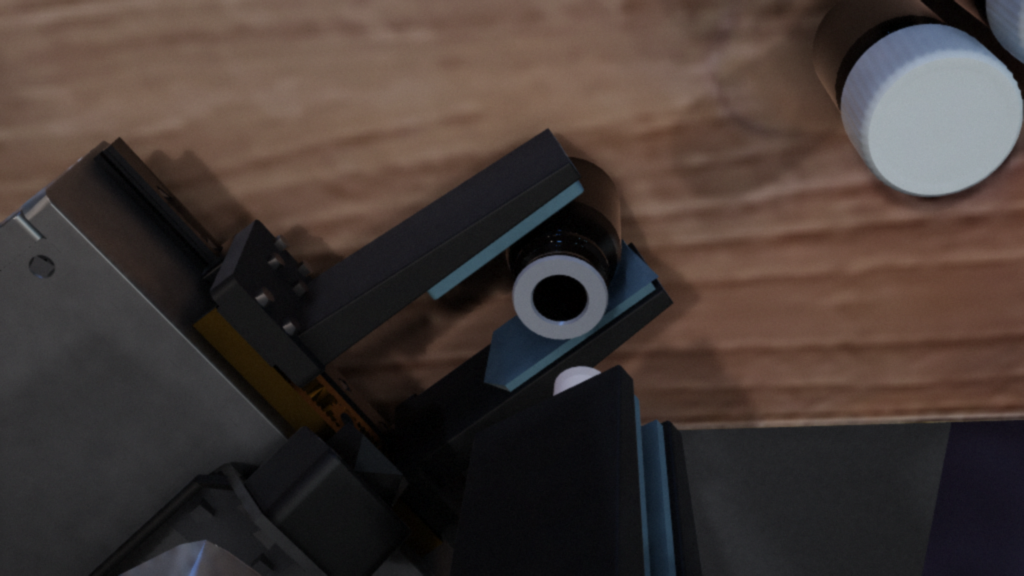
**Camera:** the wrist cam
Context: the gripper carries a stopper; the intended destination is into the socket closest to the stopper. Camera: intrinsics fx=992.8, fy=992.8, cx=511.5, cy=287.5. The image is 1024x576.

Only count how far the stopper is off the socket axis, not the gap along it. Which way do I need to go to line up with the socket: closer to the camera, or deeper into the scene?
Closer to the camera.

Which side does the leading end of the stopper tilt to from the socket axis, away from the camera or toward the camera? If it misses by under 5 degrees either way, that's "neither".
toward

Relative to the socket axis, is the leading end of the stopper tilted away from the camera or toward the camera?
toward
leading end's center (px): x=581, y=385
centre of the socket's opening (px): x=559, y=300
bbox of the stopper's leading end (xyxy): [553, 365, 609, 405]
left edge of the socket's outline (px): x=531, y=299
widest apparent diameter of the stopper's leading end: 56 px
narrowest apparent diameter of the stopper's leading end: 40 px
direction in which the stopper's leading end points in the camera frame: [0.05, -0.62, 0.78]
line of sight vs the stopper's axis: 44 degrees

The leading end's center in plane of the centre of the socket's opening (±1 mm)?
no
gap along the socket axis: 21.1 mm
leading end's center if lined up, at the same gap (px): x=555, y=359
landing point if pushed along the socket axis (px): x=583, y=324
